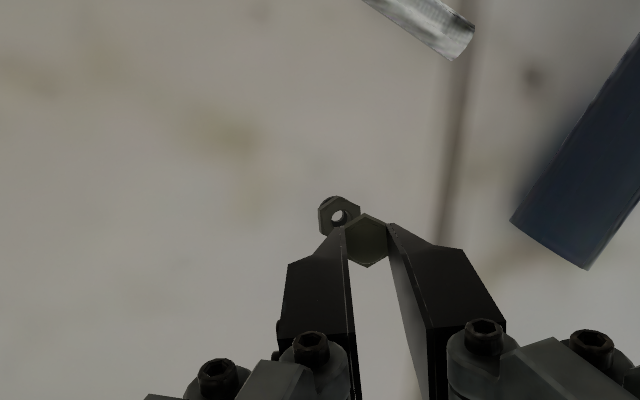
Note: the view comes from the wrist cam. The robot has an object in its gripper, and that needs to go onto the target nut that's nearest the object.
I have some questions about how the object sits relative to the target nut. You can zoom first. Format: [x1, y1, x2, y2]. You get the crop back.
[310, 180, 420, 290]
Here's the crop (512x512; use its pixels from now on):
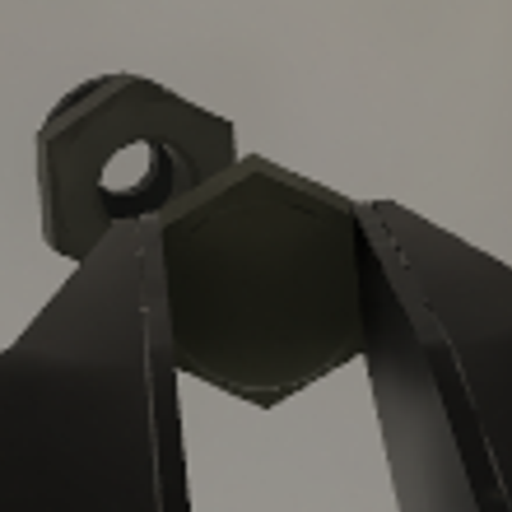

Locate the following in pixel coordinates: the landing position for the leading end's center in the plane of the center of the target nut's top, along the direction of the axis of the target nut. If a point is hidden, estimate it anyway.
[147, 191]

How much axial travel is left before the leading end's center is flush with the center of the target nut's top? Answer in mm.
Unclear when looking along the axis: probably 18 to 36 mm. A look from the side would settle it.

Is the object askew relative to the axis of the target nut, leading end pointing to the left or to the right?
right

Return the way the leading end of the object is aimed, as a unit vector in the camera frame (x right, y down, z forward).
[0.00, -0.30, 0.96]

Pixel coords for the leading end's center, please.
[256, 266]

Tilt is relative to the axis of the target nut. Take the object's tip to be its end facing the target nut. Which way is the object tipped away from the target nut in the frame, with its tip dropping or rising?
rising

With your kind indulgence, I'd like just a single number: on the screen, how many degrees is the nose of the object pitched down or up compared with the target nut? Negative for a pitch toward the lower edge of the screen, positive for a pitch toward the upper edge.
+11°

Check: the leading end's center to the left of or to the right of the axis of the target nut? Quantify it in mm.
0 mm

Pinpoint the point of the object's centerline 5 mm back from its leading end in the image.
[263, 298]

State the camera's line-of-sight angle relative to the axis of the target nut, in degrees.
15°

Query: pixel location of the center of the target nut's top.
[147, 188]

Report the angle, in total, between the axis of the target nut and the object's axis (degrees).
15°
